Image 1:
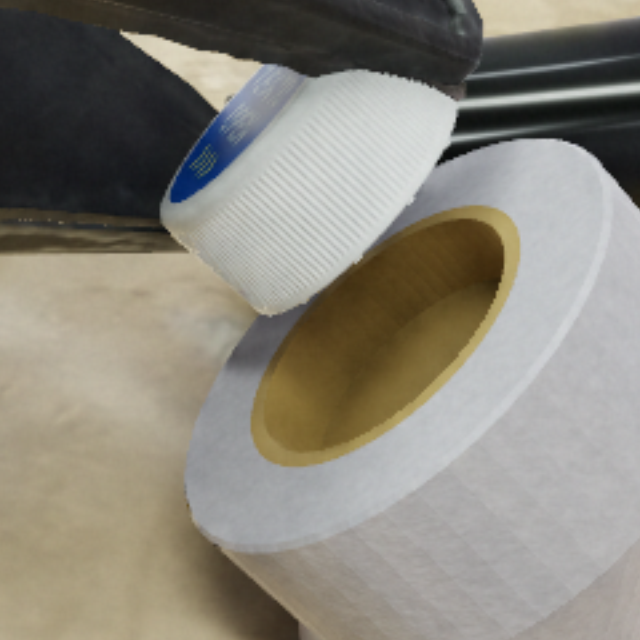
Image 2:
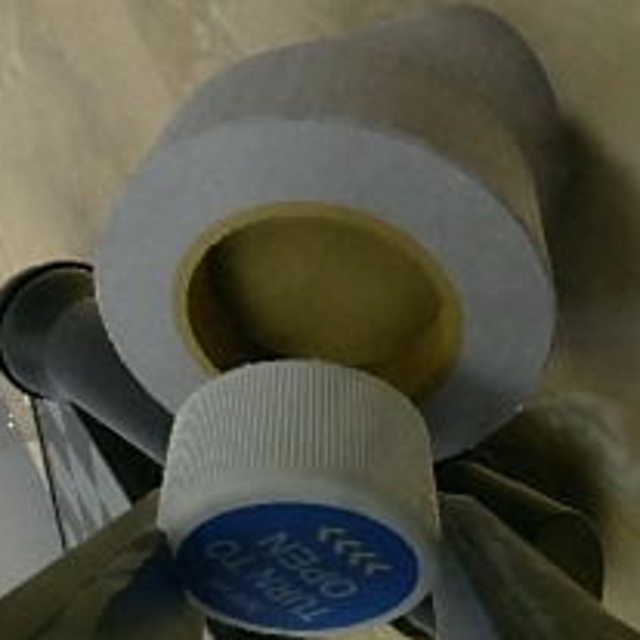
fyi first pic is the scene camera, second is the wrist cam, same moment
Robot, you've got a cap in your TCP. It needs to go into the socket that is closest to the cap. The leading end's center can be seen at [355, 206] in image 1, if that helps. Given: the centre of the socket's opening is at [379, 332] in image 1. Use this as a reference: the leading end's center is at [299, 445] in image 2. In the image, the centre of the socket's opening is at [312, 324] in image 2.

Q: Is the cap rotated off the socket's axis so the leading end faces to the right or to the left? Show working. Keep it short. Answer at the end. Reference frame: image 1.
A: Leading end at [355, 206]
10 mm back along its center line: [286, 144]
If it were straight, that would be at [294, 140]
The difference has a component of 7.6 px to the left
At about 9.73 px/mm, that's 7.6 / 9.73 = 0.8 mm
Its back end leans asin(0.8 / 10) = 5° that way, so its leading end points to the right
Answer: Right
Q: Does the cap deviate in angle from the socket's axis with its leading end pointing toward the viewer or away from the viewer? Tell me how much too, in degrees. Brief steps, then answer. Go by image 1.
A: If it were straight, the cap would be seen about 68° from end-on
It's seen about 75° from end-on
Its back end leans 75 - 68 = 7° away from the viewer, so its leading end points toward the viewer
Answer: Toward, 7 degrees
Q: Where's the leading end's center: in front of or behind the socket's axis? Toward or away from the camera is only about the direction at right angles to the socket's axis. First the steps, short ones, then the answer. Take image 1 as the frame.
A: Image 1: leading end at [355, 206], socket at [379, 332]
Image 2: leading end at [299, 445], socket at [312, 324]
Let g be the gap along the axis, d the offset away from image 1's camera, and s the offset to the right in image 1
s ≈ 7.2 mm
In image 1 it looks 11.3 mm out along the axis: 0.9 g + 0.44 d - 0.01 s = 11.3
In image 2 it looks 1.4 mm across the axis (right is positive): 0.71 d - 0.71 s = 1.4
Solving: g = 8.2 mm, d = 9.2 mm
Answer: Behind
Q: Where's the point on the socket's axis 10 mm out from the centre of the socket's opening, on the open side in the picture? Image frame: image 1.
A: [316, 268]
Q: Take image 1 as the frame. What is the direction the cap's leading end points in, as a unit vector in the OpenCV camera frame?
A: [0.74, 0.62, 0.25]
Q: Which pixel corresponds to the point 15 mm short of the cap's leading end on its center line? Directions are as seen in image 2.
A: [296, 569]
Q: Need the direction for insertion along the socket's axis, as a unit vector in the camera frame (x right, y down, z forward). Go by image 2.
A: [0.18, -0.53, 0.83]
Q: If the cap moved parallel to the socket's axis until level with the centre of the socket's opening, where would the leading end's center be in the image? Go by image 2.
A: [309, 393]
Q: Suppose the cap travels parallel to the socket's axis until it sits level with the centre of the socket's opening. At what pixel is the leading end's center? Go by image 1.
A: [403, 257]
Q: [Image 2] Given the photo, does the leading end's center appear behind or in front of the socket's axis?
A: Behind
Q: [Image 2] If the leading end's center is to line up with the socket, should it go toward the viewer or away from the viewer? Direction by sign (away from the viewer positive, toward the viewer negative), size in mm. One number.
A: -11.6
